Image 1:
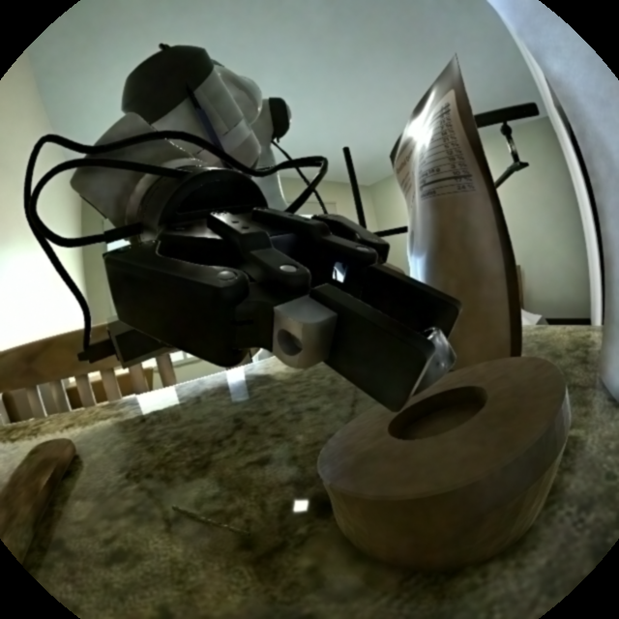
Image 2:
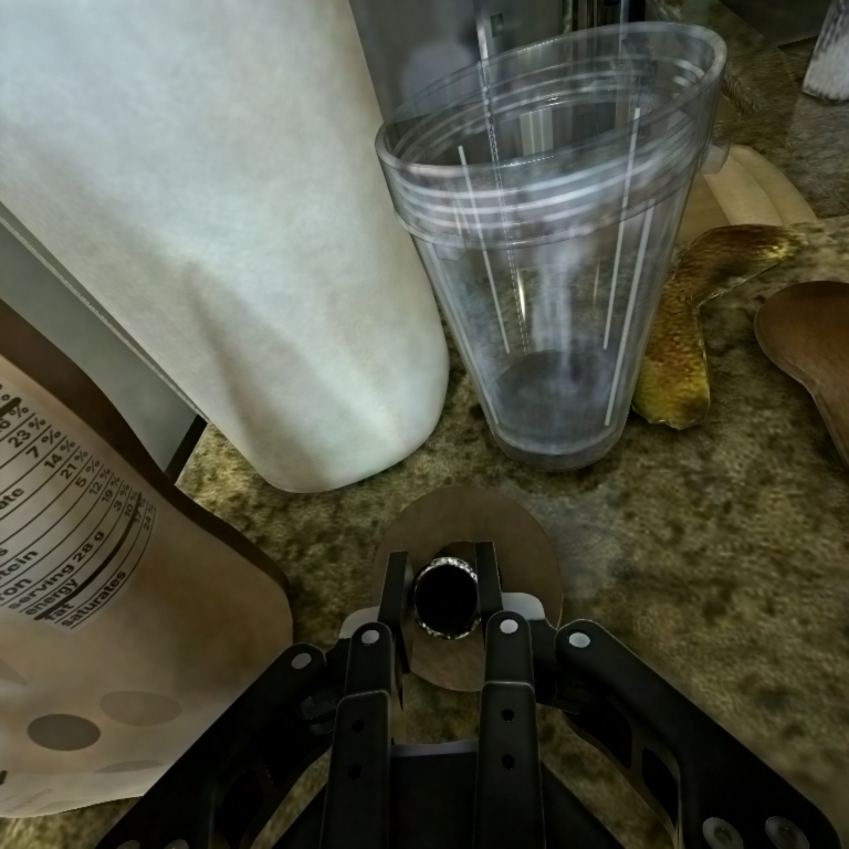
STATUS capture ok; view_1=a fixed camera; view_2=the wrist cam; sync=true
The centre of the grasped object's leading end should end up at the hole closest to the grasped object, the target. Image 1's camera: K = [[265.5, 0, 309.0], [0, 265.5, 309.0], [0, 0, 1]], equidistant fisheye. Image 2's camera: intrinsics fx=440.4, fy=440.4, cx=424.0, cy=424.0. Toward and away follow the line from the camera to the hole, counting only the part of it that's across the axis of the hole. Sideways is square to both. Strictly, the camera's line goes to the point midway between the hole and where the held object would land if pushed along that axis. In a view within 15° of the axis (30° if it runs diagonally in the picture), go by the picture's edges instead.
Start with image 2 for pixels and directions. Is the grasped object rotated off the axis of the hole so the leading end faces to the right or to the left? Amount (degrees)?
8° left
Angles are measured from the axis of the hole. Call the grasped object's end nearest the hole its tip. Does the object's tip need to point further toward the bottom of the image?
Yes
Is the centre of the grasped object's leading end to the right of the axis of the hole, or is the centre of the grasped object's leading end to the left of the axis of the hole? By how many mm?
3 mm left
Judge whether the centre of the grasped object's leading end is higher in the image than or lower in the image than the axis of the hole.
Lower
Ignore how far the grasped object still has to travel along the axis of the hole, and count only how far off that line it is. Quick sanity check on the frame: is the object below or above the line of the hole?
Below
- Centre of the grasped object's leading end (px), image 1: (418, 377)
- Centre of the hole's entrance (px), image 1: (437, 410)
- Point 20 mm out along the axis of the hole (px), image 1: (416, 352)
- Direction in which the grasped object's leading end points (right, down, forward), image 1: [0.52, 0.84, -0.15]
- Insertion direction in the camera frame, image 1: [0.37, 0.92, -0.16]
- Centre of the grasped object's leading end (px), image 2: (448, 594)
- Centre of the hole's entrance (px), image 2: (461, 580)
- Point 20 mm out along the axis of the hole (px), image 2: (451, 580)
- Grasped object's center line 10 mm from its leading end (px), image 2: (446, 598)
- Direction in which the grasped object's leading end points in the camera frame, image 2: [0.11, 0.25, 0.96]
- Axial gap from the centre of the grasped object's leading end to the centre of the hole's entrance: 11 mm
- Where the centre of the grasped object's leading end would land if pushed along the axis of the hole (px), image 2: (454, 594)
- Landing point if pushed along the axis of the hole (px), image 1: (429, 407)
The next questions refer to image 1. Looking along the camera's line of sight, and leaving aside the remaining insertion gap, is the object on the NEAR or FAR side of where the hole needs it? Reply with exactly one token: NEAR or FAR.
FAR
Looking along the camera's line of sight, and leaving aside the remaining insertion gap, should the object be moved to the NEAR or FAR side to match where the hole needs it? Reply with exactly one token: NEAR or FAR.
NEAR
